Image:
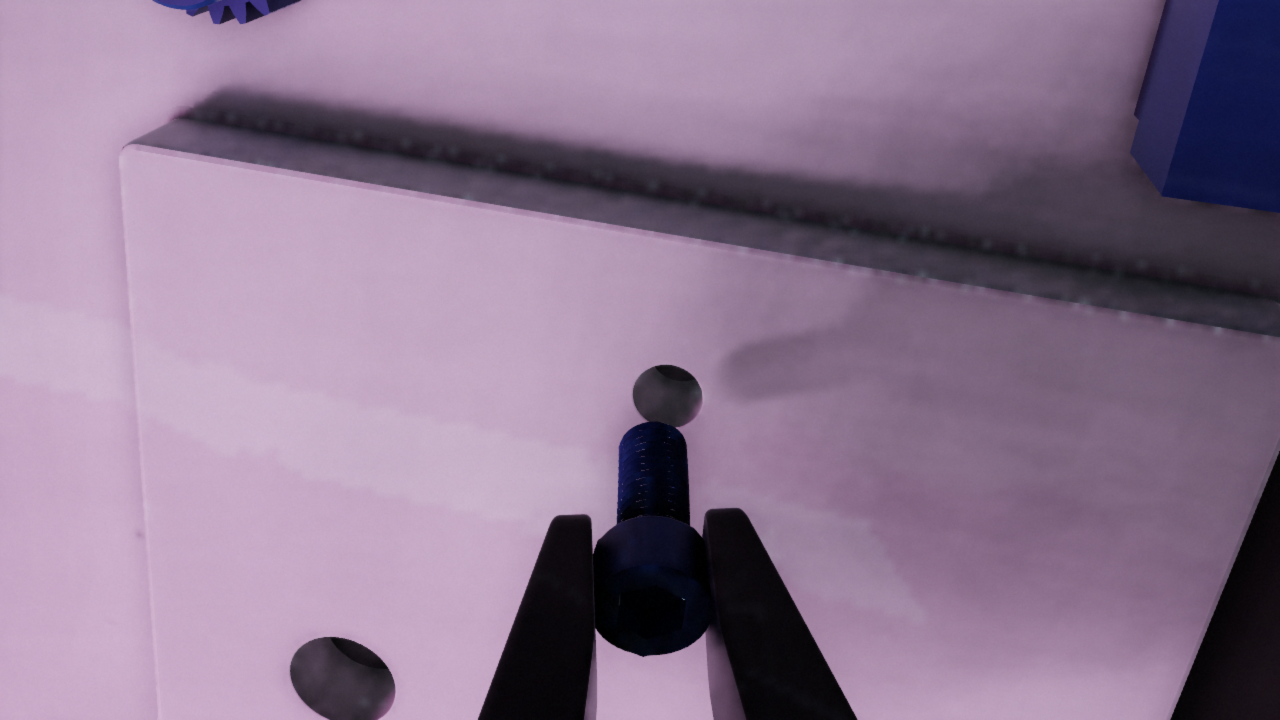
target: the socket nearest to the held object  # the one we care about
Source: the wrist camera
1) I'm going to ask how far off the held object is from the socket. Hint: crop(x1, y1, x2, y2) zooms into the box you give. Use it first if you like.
crop(510, 250, 830, 570)
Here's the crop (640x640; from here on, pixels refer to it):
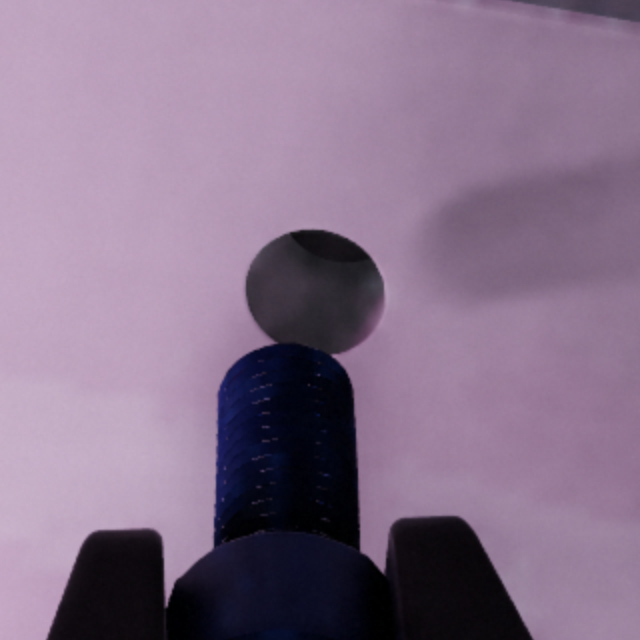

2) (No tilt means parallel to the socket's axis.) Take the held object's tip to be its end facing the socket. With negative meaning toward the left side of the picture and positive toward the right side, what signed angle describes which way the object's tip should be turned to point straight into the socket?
+10°

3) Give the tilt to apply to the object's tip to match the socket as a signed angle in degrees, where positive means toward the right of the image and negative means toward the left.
+10°

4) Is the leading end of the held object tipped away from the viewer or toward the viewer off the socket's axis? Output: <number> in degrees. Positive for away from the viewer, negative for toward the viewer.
-5

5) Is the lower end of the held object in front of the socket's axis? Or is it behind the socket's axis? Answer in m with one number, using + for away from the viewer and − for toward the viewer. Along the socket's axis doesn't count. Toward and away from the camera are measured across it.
+0.0006
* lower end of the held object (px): [285, 392]
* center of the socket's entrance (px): [315, 294]
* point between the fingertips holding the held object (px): [252, 565]
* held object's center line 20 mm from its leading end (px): [285, 611]
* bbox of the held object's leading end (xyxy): [217, 336, 353, 446]
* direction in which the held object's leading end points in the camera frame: [0.01, -0.53, 0.85]
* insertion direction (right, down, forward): [0.16, -0.42, 0.89]
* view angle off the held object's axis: 36°
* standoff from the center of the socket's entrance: 0.0122 m
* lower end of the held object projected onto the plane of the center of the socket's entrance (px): [313, 302]
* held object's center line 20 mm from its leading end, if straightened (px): [230, 573]
